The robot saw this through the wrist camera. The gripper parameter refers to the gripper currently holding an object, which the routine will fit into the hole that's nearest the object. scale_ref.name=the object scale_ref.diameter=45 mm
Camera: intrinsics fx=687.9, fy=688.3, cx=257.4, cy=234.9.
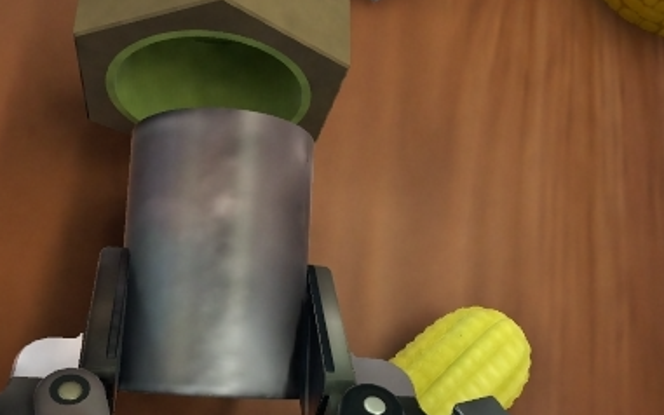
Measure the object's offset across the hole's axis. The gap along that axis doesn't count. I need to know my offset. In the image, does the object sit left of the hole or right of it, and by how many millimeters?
Right of it, 4.5 mm

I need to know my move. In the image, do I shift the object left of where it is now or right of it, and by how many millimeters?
Left of it, 4.5 mm

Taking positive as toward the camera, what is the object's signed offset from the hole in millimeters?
-3.9 mm

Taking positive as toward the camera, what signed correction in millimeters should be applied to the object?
+3.9 mm

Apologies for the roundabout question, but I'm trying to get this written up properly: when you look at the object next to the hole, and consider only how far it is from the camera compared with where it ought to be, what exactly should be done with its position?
Move it closer to the camera

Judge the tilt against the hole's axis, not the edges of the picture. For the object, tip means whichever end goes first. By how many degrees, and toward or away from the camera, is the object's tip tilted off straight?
10 degrees, toward the camera.

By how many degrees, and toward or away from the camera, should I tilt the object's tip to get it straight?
10 degrees, away from the camera.

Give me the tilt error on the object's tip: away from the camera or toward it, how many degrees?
Toward the camera, 10°
